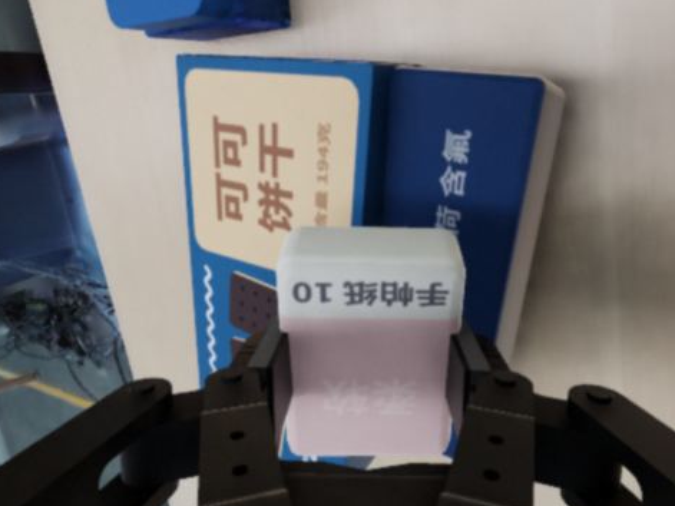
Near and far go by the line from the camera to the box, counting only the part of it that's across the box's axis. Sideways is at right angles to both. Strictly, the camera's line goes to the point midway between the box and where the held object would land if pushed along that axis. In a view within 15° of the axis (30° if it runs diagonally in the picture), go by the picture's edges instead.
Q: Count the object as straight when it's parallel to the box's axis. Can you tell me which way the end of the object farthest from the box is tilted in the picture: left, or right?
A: Right
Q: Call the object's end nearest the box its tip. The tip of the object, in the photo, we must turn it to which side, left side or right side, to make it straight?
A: right
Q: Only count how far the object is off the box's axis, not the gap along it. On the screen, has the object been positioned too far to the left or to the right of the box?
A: It has been positioned too far to the left.
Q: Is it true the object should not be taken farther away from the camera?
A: Yes
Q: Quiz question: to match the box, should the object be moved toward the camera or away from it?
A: Toward it
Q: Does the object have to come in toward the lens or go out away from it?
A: in
